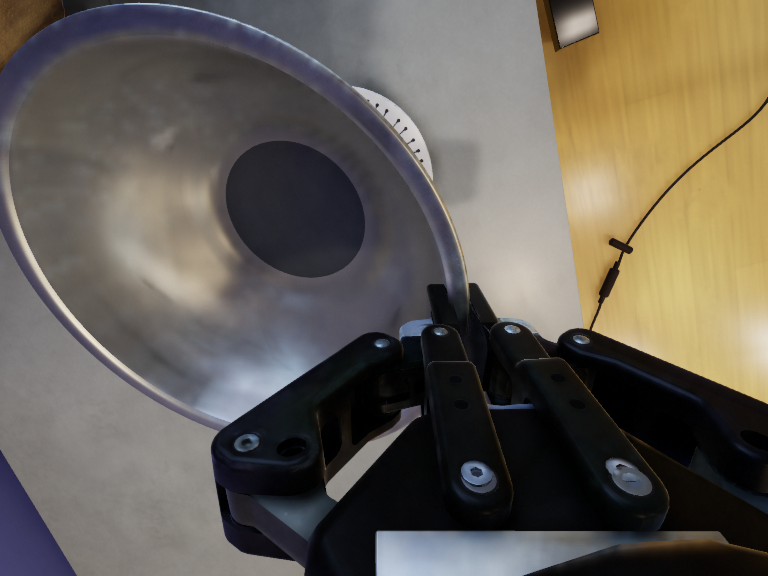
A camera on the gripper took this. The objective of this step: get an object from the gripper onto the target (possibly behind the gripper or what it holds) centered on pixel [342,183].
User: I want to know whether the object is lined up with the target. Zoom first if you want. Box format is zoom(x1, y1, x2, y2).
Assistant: zoom(0, 30, 460, 490)
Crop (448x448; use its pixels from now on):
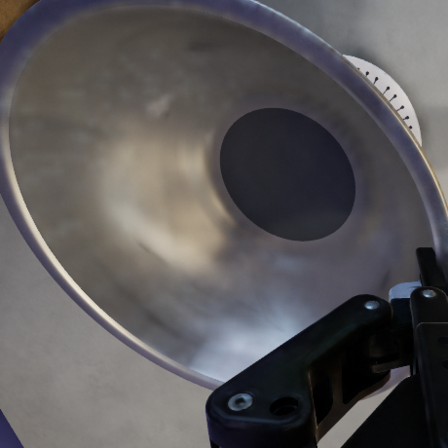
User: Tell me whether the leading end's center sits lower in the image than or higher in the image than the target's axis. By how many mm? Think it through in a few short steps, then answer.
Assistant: Leading end at [287, 180], target at [333, 149]
Gap along the axis ≈ 21.5 mm
Pushed straight on, it lands at [296, 175]
Its miss has a component of 26.6 px toward the bottom of the picture
Scale that way ≈ 1.69 px/mm
Offset = 26.6 / 1.69 = 15.7 mm
So: Lower, 15.7 mm
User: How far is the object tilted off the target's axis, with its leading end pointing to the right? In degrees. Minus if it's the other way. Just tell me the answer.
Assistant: 9
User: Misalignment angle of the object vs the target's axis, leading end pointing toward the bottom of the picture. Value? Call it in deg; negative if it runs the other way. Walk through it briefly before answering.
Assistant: Leading end at [287, 180]
50 mm back along its center line: [245, 226]
If it were straight, that would be at [257, 195]
The difference has a component of 33.6 px toward the bottom of the picture
At about 2.18 px/mm, that's 33.6 / 2.18 = 15.4 mm
Its rear end leans asin(15.4 / 50) = 18° that way, so its leading end points toward the top of the picture
So: -18
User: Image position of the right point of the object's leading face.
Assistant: [367, 187]
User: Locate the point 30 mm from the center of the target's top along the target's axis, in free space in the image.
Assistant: [324, 152]
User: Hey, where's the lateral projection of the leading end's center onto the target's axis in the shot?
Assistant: [327, 151]
